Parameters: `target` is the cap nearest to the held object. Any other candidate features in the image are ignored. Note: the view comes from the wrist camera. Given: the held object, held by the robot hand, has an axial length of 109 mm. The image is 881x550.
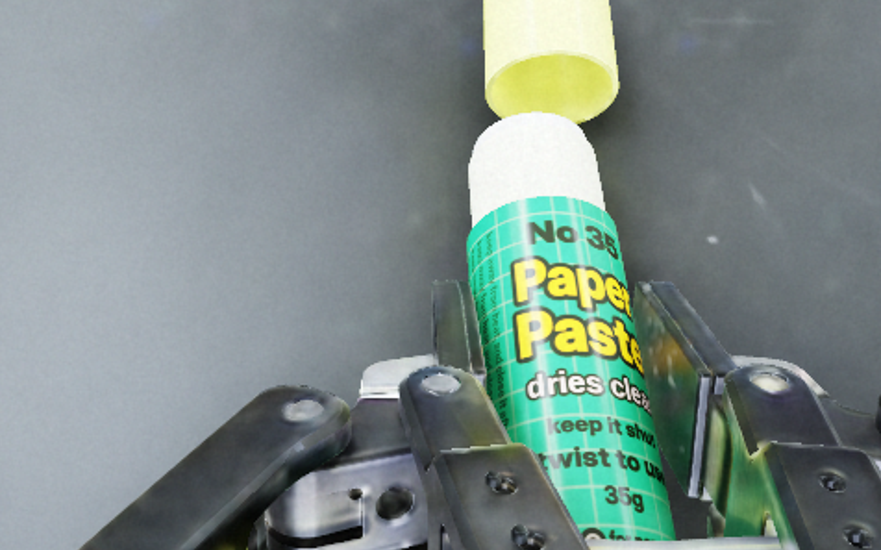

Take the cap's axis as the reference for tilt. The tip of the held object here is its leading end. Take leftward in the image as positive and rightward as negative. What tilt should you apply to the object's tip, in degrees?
-3°

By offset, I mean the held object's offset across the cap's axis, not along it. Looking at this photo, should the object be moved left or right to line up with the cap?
It should be moved right.

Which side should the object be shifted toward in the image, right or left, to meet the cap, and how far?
Right, 5.6 mm

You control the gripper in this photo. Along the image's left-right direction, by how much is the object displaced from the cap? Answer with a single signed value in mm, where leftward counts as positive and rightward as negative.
+5.6 mm

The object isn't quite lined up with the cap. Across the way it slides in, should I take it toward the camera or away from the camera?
away

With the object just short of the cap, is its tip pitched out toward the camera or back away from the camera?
Back away from the camera
